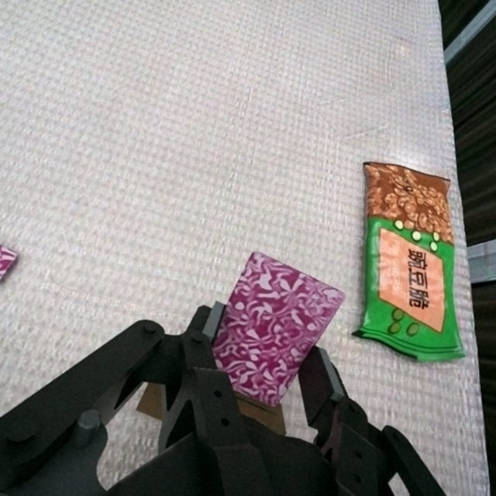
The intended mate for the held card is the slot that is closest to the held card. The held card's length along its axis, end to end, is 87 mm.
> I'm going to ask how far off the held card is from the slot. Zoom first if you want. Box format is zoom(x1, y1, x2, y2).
zoom(110, 230, 370, 490)
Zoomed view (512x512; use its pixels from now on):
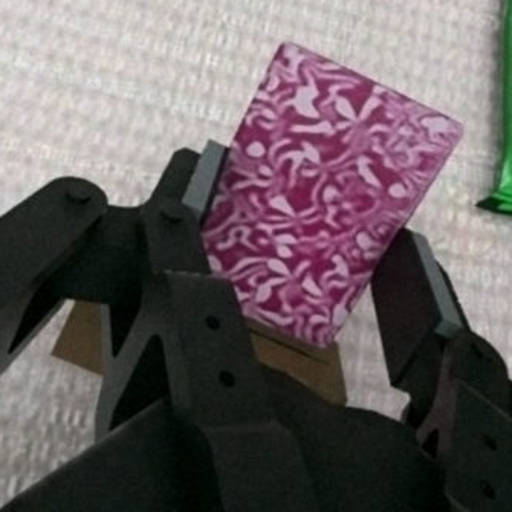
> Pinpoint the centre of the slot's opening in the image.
(227, 319)
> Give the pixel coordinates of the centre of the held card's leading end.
(244, 316)
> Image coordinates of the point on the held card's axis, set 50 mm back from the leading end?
(315, 189)
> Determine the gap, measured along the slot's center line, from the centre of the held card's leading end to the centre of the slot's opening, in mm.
3 mm
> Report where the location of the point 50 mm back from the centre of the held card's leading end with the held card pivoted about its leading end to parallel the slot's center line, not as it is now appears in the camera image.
(316, 182)
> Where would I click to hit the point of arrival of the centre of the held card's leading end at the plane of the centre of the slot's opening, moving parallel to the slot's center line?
(241, 323)
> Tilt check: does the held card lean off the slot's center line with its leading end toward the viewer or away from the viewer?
away
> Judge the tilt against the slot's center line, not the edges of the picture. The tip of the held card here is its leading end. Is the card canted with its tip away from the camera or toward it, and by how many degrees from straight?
Tip away from the camera, 5°
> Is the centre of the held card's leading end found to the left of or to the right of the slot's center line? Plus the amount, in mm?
right, 4 mm
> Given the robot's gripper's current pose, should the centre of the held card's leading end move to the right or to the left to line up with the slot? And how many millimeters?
left, 4 mm
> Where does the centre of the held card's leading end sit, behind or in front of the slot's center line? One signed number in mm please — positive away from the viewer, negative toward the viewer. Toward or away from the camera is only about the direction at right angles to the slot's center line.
2
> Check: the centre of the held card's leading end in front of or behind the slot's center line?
behind
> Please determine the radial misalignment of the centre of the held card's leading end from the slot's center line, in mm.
5 mm
